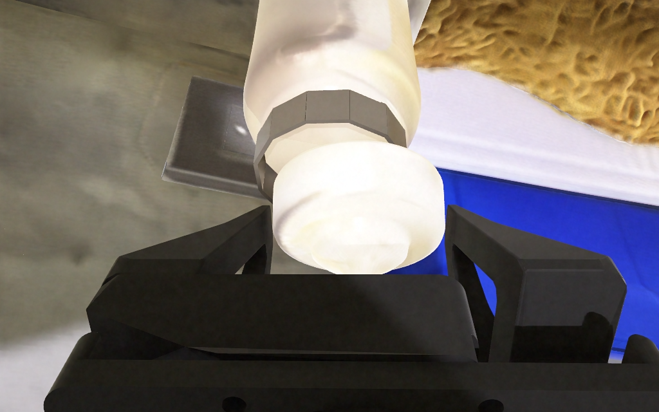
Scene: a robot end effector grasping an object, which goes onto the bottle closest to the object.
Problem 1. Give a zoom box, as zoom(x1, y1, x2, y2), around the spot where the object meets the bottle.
zoom(160, 0, 540, 380)
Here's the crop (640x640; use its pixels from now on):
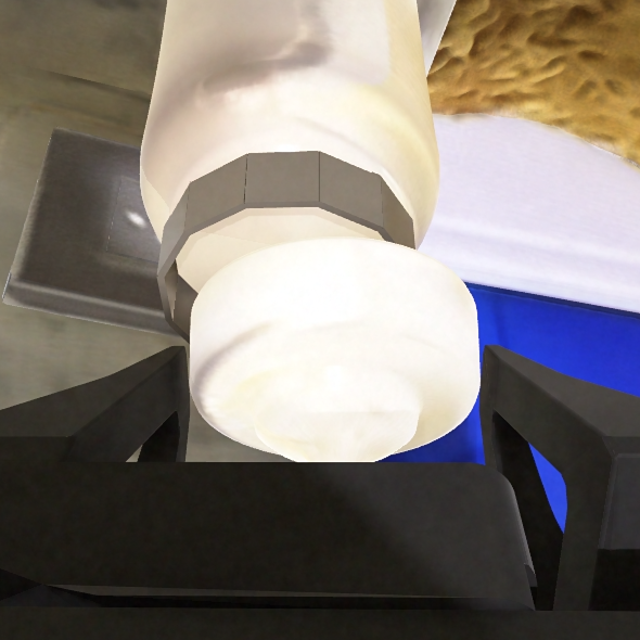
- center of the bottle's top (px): (287, 298)
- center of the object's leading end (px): (334, 320)
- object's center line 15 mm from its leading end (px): (334, 392)
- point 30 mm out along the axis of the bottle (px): (284, 425)
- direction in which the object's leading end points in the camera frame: [0.01, -0.88, 0.48]
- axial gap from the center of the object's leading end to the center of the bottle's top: 5.5 mm
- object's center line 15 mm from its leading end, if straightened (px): (334, 383)
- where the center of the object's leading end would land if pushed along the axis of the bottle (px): (333, 299)
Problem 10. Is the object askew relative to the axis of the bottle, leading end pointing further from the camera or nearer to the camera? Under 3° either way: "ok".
nearer
